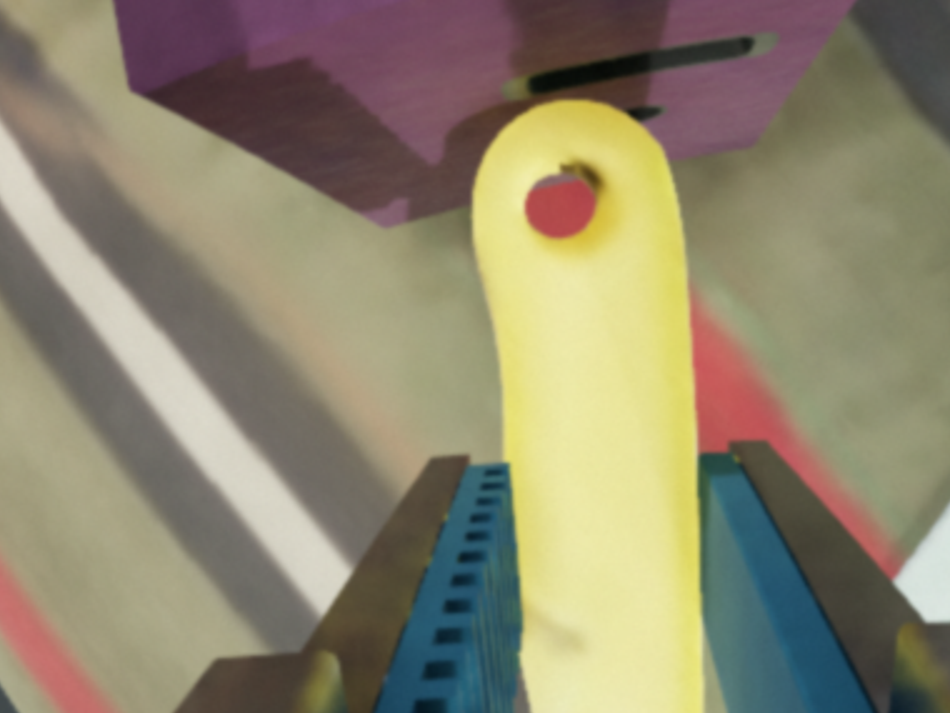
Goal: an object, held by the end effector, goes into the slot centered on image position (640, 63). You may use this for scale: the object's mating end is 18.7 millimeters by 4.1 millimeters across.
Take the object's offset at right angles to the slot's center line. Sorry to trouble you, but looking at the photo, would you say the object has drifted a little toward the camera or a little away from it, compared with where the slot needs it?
away

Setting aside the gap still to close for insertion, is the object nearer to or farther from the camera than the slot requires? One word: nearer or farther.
farther

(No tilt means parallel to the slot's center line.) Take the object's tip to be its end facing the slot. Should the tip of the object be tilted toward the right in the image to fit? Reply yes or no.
no

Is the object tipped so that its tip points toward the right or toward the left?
Its tip points toward the right.

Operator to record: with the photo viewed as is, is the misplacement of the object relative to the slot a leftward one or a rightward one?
Leftward

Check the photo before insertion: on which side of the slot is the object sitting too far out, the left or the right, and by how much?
The left, 7 mm

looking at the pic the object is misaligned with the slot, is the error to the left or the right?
to the left
